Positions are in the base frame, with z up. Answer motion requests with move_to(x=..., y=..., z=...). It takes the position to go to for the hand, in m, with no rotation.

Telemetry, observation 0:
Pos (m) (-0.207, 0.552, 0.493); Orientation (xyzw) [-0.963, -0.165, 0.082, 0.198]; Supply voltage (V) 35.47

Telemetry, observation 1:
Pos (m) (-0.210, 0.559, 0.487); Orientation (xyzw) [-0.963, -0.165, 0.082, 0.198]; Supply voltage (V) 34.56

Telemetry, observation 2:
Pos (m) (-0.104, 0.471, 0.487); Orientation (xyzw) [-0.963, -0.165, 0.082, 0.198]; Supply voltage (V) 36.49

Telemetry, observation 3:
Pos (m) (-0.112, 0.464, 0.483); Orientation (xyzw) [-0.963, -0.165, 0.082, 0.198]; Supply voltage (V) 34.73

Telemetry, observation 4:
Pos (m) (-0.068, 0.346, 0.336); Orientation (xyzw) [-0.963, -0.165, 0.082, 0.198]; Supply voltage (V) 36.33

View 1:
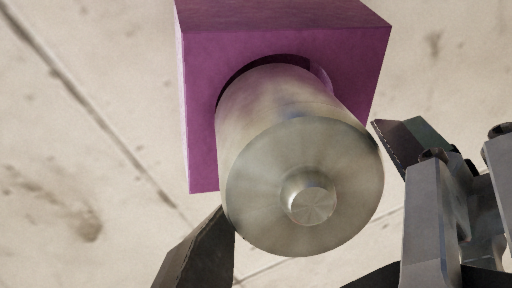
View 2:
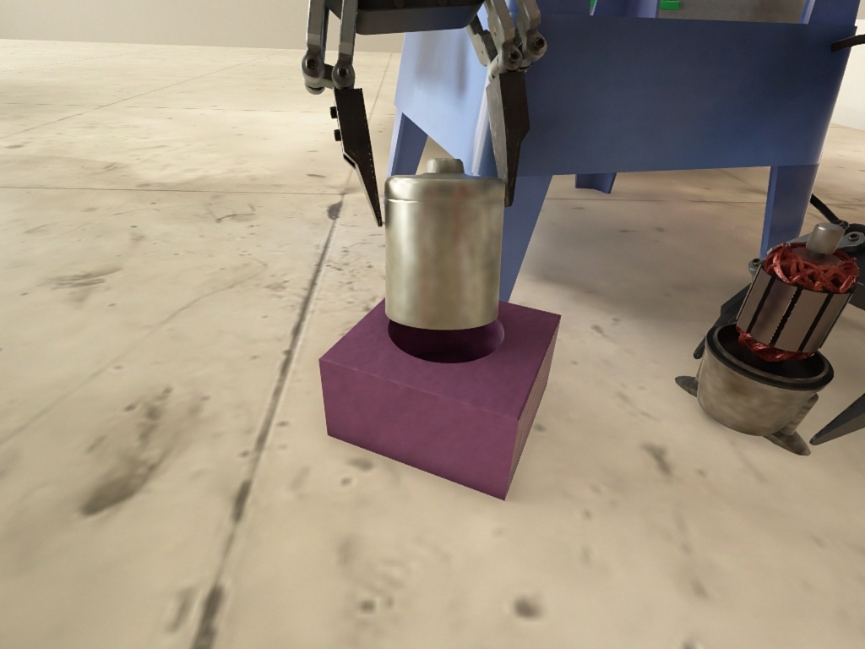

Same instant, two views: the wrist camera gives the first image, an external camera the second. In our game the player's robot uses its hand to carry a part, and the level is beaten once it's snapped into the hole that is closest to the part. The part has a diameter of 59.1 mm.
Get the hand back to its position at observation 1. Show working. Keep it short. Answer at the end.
Now at (-0.068, 0.346, 0.336)
Move by (-0.142, 0.213, 0.151)
x: -0.068 - 0.142 = -0.210
y: 0.346 + 0.213 = 0.559
z: 0.336 + 0.151 = 0.487
So: move_to(x=-0.210, y=0.559, z=0.487)
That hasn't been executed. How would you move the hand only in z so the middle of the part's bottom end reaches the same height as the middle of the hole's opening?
move_to(x=-0.068, y=0.346, z=0.326)
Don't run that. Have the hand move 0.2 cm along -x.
move_to(x=-0.070, y=0.346, z=0.336)
